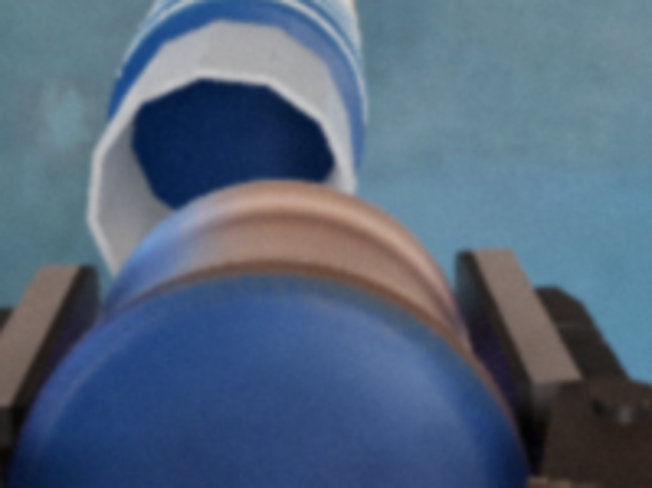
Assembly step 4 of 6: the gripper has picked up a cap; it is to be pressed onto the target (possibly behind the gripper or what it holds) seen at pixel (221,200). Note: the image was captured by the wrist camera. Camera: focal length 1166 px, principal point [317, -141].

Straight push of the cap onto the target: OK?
Not yet. Tilt the cap's tail end 4.8 degrees further from the camera, pivoting on its leading end. Move the cap 10.7 mm to the left and 8.2 mm nearer to the camera. Then guide it straight on.
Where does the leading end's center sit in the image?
[280, 371]
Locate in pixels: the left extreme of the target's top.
[86, 184]
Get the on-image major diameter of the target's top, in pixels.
270
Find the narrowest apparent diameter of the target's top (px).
259
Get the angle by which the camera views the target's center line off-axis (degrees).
20.6
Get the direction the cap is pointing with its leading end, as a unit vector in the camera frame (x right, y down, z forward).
[0.00, 0.02, 1.00]
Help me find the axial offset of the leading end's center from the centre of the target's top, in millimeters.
33.0
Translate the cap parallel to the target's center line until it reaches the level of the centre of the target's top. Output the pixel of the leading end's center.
[285, 261]
